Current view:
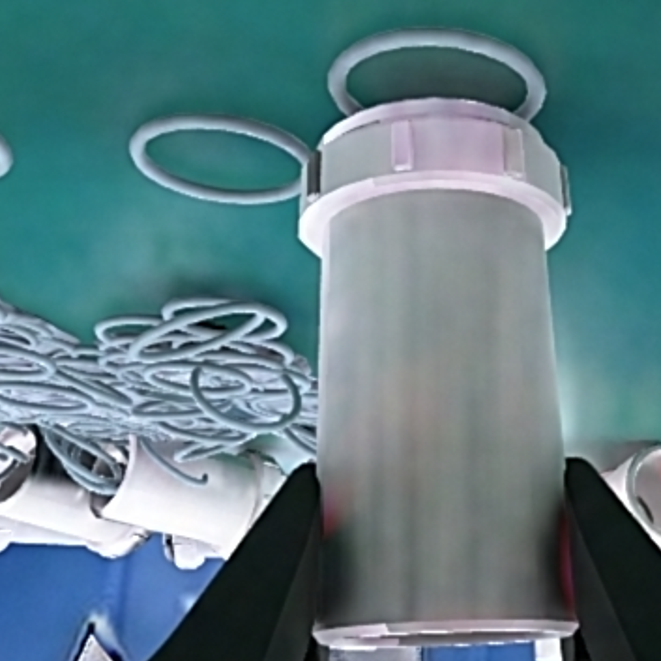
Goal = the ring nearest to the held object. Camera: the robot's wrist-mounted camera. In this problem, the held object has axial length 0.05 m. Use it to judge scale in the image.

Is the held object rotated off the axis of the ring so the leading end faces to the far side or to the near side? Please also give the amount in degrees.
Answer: far side, 1°

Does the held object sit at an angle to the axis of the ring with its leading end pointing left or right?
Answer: left

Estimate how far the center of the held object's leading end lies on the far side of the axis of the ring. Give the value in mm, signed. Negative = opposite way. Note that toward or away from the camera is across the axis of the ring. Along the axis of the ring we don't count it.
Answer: 8.3

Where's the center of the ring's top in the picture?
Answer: (435, 97)

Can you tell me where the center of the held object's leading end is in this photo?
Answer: (430, 152)

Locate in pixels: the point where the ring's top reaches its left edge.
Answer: (326, 90)

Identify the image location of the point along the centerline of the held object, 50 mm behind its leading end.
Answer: (445, 634)

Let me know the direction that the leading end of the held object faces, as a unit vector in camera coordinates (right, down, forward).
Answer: [-0.03, -0.86, 0.51]

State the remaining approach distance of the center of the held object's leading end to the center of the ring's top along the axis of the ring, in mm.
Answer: 2.8 mm

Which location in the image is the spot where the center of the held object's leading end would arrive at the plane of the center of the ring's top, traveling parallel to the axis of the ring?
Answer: (431, 131)
